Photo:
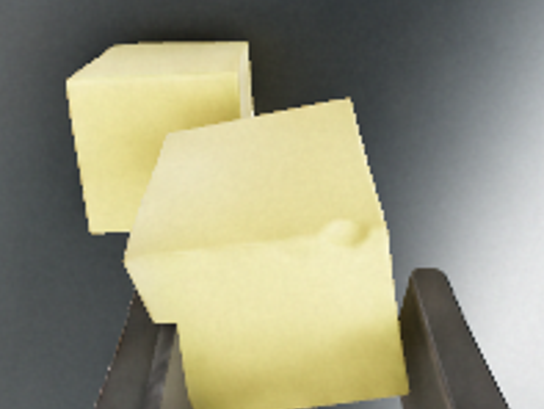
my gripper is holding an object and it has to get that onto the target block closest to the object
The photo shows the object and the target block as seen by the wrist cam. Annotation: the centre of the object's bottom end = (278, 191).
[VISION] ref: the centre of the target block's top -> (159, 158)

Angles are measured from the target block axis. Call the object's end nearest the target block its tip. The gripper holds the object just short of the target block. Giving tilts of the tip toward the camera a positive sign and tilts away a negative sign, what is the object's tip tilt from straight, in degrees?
+11°
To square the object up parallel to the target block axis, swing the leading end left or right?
right
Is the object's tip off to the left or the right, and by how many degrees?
The left, 5°
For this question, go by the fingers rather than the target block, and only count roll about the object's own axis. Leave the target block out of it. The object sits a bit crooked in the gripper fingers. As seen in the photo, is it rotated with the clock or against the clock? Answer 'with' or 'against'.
against
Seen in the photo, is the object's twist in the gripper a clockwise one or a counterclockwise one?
It's a counterclockwise twist.
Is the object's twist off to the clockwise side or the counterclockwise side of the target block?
counterclockwise
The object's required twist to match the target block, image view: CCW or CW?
CW
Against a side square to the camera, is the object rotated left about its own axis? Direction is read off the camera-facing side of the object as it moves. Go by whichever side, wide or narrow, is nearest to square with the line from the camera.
yes
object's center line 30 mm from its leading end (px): (278, 313)
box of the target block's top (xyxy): [64, 73, 246, 234]
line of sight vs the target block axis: 24°
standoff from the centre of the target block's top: 7 mm
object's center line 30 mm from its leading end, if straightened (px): (274, 277)
